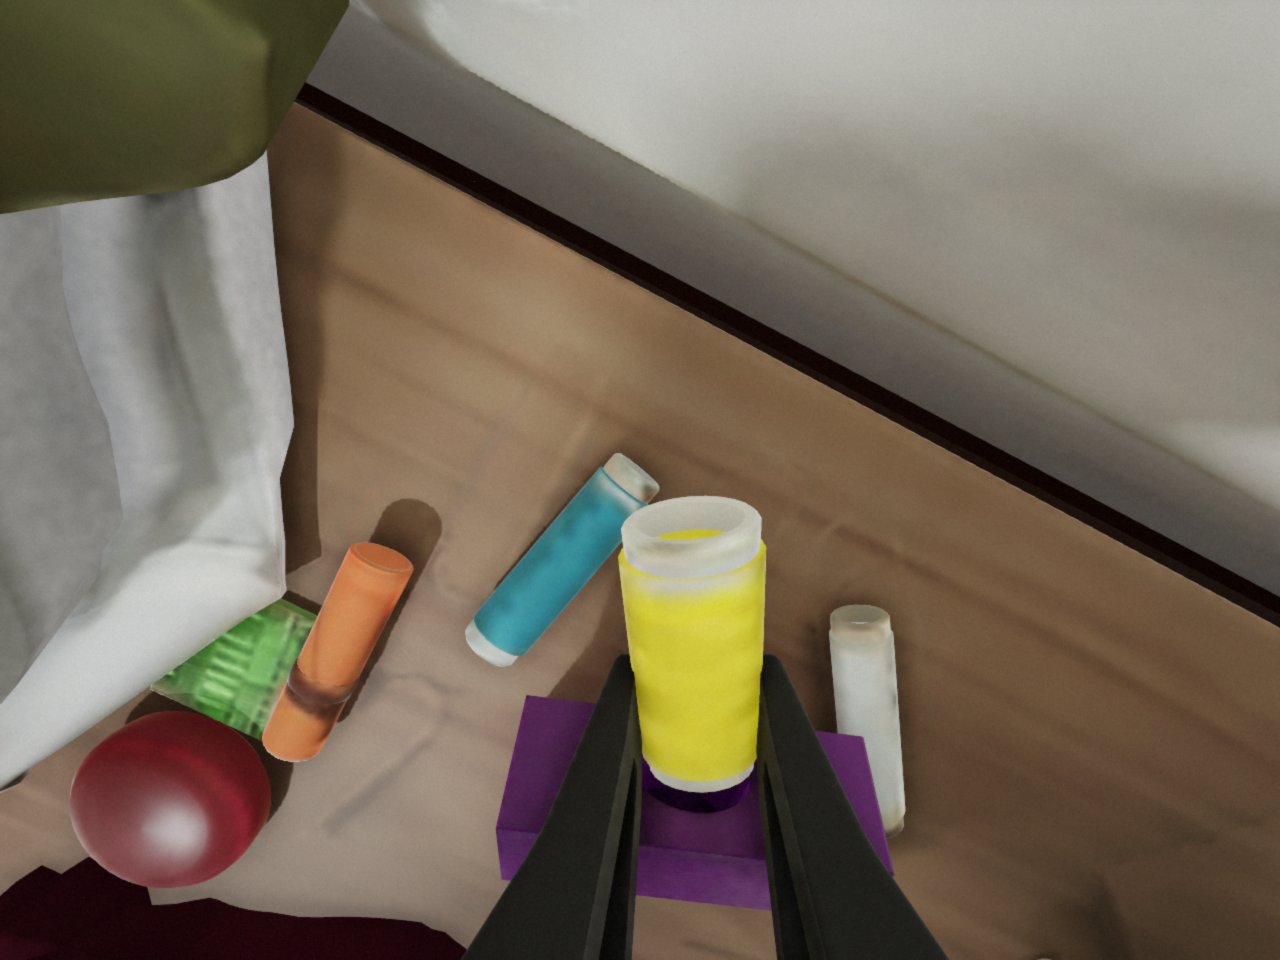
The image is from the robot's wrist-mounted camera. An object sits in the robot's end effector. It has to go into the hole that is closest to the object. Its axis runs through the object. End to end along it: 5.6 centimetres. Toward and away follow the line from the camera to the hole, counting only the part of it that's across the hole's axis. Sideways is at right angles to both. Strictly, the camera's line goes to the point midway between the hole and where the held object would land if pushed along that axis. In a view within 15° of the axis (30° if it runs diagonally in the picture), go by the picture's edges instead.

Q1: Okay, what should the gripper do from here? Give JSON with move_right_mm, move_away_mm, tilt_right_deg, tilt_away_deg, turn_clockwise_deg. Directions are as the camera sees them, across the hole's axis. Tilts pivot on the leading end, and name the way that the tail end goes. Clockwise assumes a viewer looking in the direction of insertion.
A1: {"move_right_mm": -0.7, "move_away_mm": -0.3, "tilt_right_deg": 15, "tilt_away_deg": -2, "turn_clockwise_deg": 0}
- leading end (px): (701,765)
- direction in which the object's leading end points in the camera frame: [0.09, 0.84, 0.53]
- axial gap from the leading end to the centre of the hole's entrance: 4.3 mm
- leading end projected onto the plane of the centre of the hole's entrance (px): (696,774)
